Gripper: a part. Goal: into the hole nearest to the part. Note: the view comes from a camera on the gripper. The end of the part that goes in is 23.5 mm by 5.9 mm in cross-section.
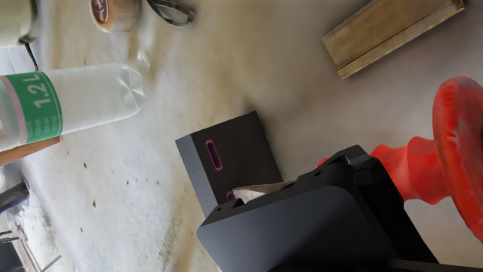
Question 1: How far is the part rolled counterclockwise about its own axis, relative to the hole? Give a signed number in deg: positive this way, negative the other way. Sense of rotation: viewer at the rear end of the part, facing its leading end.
-1

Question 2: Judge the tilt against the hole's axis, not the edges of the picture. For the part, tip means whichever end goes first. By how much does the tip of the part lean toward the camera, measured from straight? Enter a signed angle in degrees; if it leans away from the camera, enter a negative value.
-7°

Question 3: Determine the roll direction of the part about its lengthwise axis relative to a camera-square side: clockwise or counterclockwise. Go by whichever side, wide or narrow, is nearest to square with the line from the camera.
counterclockwise

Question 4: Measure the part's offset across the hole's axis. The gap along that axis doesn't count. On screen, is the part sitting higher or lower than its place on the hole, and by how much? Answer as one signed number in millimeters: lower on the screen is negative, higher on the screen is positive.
+5.1 mm

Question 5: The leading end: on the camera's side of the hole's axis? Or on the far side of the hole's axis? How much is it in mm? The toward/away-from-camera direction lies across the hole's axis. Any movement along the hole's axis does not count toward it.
camera's side, 0.5 mm

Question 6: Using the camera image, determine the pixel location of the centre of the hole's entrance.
[234, 206]

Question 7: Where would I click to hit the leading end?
[236, 200]

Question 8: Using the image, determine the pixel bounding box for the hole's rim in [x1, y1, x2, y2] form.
[228, 193, 240, 219]

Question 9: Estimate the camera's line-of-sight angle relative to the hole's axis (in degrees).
41 degrees

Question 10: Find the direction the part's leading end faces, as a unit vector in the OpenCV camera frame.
[-0.58, 0.25, 0.78]

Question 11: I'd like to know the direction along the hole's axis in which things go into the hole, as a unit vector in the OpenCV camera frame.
[-0.67, 0.24, 0.70]

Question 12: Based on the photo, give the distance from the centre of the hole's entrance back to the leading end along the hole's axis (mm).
4.9 mm

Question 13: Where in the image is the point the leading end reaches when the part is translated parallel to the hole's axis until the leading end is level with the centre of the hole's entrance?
[233, 201]
